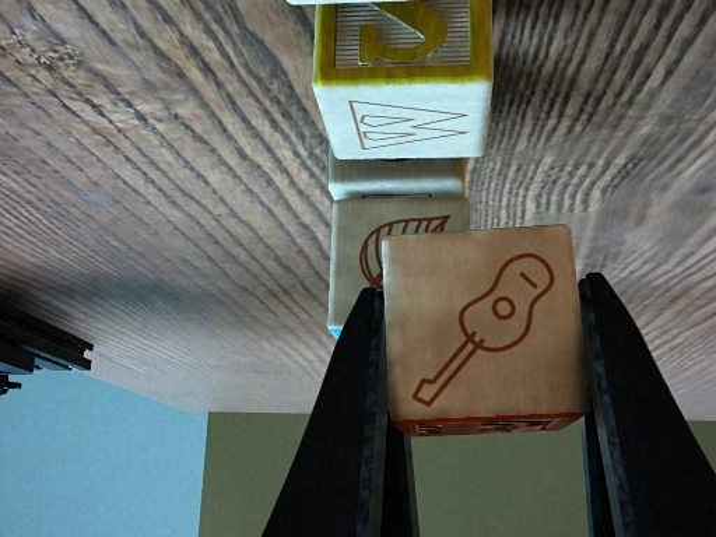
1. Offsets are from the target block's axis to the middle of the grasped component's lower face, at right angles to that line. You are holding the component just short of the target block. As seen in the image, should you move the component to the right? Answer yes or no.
No

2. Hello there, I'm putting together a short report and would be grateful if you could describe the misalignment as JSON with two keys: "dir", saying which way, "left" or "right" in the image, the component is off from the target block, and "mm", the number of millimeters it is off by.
{"dir": "right", "mm": 11.8}

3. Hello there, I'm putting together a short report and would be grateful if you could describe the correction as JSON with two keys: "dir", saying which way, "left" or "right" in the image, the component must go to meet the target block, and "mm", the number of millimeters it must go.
{"dir": "left", "mm": 11.8}

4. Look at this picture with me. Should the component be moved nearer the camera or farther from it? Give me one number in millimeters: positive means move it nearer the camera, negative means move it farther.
+3.2 mm

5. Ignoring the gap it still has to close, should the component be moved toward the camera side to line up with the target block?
Yes

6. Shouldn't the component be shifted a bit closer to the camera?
Yes

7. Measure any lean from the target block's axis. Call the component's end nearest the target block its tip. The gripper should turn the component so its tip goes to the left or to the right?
So the tip goes to the right.

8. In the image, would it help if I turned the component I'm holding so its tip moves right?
Yes
